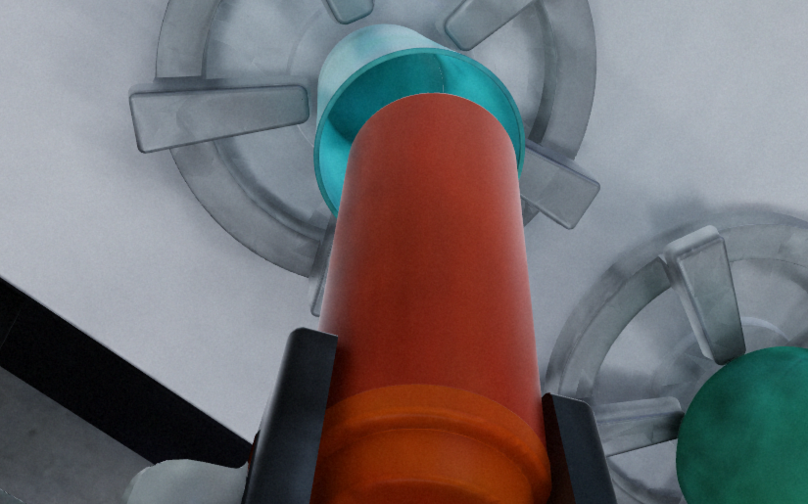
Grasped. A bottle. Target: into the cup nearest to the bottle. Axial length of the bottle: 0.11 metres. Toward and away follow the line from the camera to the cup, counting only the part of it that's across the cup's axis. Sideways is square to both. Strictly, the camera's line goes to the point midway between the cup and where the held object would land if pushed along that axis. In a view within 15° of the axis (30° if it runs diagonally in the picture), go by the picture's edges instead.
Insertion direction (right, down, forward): [-0.16, -0.33, 0.93]
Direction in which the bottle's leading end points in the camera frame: [-0.01, -0.51, 0.86]
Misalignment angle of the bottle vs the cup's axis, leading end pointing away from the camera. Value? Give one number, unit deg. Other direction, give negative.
-5.3
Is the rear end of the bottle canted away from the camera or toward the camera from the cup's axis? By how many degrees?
5.3° away
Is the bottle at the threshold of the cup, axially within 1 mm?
No
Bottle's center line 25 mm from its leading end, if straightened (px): (455, 208)
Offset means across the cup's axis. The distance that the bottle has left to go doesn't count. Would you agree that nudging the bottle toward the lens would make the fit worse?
Yes
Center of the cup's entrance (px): (421, 154)
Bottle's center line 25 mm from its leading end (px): (435, 231)
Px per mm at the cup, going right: 4.4
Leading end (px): (431, 167)
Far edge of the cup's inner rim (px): (468, 234)
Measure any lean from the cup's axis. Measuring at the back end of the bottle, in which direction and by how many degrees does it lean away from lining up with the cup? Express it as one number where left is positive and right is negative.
+12.6°
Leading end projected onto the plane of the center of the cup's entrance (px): (419, 145)
